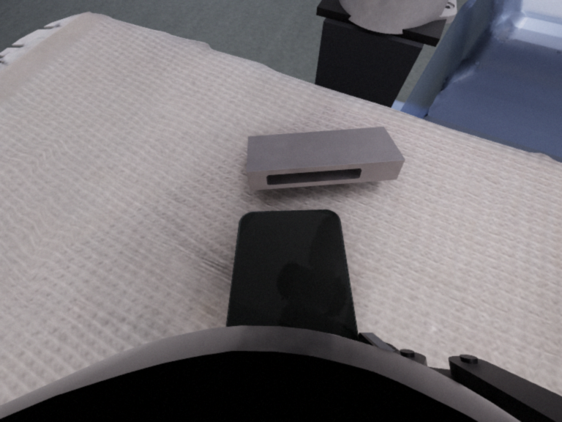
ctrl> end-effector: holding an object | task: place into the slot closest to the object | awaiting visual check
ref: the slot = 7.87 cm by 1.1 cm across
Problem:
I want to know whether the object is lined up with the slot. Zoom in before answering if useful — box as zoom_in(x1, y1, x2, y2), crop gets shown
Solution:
zoom_in(150, 100, 390, 340)
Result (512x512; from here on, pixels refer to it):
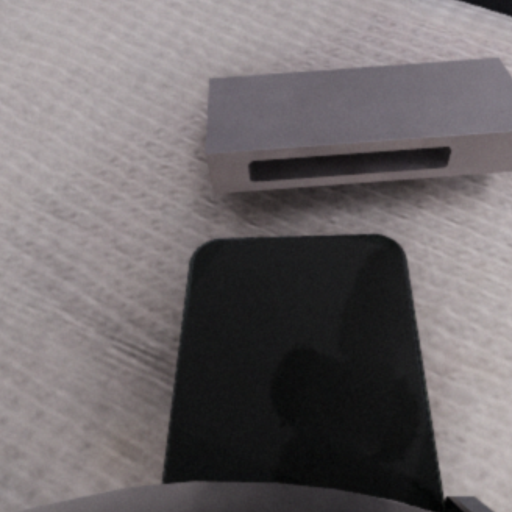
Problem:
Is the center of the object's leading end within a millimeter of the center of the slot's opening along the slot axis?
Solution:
No
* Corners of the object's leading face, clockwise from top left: (205, 236), (388, 231), (385, 242), (209, 247)
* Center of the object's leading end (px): (296, 239)
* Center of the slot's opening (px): (349, 164)
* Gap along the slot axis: 30.5 mm
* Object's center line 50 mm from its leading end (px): (298, 375)
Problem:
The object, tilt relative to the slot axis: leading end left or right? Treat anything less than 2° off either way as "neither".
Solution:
Right
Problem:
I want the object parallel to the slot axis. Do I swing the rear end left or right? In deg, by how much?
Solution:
Right, 5°
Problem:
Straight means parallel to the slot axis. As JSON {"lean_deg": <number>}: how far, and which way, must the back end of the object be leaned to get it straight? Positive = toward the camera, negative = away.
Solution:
{"lean_deg": 6}
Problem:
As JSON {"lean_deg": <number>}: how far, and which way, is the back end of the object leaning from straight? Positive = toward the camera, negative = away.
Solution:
{"lean_deg": -6}
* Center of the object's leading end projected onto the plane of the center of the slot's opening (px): (290, 181)
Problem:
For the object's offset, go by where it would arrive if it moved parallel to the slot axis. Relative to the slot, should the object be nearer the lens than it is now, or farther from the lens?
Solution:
Nearer
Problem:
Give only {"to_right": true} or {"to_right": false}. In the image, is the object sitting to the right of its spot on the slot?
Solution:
{"to_right": false}
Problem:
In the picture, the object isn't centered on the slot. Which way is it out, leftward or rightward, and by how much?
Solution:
Leftward, 24.1 mm
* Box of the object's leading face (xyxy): [205, 231, 388, 247]
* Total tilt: 8°
